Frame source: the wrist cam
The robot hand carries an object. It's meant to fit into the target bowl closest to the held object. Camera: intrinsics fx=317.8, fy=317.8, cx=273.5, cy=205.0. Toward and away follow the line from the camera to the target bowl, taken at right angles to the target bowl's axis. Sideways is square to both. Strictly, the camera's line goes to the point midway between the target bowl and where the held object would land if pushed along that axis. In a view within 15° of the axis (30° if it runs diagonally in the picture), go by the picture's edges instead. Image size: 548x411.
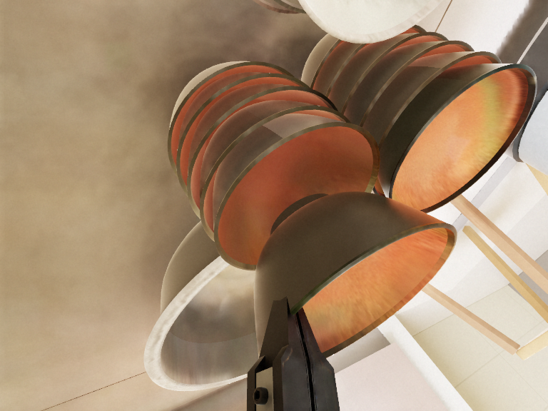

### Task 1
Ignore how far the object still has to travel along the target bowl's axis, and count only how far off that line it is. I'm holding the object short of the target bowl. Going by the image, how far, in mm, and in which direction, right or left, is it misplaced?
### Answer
5 mm, left
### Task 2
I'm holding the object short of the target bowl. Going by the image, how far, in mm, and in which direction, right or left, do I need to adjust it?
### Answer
5 mm, right
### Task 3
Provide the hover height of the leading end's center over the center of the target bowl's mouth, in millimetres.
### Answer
5 mm
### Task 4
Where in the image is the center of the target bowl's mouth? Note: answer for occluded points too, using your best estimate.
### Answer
[303, 208]
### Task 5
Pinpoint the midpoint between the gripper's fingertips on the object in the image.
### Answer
[284, 282]
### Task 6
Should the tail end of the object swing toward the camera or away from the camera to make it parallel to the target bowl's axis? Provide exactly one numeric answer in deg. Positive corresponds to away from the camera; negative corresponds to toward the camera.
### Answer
0
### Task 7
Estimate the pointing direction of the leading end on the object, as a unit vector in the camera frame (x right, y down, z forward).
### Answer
[-0.44, -0.66, 0.61]
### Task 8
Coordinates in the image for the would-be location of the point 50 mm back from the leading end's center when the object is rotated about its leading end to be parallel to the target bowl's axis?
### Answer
[350, 281]
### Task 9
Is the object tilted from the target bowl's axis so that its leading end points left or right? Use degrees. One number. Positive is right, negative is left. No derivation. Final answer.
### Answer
+2
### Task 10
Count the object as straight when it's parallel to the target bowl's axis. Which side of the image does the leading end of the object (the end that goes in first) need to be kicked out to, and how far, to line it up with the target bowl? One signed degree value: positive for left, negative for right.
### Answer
2°
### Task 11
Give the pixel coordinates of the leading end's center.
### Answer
[304, 222]
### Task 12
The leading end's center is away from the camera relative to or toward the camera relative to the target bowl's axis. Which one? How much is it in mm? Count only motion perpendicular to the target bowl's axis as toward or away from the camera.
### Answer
away, 5 mm
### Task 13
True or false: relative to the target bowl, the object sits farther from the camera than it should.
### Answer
True
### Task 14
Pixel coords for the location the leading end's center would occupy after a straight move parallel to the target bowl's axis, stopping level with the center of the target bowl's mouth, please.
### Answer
[300, 216]
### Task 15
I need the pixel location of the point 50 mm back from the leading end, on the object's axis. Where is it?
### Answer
[348, 283]
